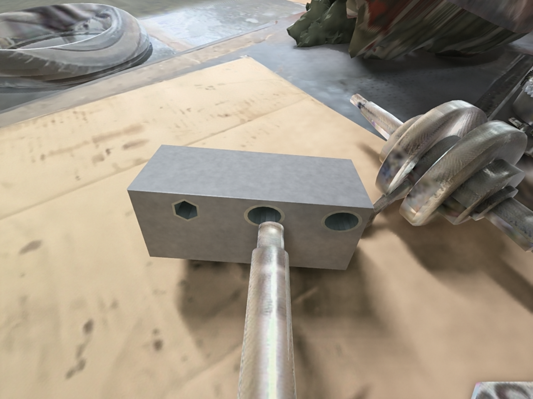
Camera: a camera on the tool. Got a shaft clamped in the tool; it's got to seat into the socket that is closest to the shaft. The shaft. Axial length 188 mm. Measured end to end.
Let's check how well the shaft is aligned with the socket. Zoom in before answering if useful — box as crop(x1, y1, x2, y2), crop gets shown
crop(170, 150, 350, 330)
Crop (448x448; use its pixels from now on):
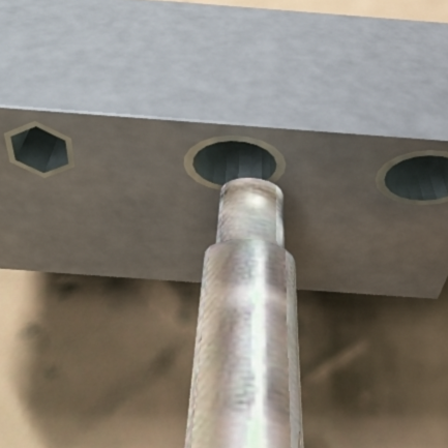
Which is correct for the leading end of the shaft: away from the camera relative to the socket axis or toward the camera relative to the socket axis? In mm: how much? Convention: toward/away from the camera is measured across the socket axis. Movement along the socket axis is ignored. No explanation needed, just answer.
2.2 mm away
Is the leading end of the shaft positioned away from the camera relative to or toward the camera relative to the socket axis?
Away
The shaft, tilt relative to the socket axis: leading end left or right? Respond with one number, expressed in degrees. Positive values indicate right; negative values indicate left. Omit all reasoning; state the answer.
1
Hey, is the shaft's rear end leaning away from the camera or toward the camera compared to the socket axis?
Away
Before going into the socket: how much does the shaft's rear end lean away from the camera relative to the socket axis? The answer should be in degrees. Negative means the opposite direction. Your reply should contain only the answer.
2
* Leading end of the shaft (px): (251, 193)
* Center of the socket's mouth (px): (234, 164)
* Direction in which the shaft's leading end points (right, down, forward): [0.04, -0.65, 0.76]
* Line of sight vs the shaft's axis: 47 deg
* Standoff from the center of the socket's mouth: 5.8 mm
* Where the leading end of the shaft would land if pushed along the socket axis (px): (252, 173)
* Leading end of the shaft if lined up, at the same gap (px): (233, 184)
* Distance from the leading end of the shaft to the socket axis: 4.3 mm
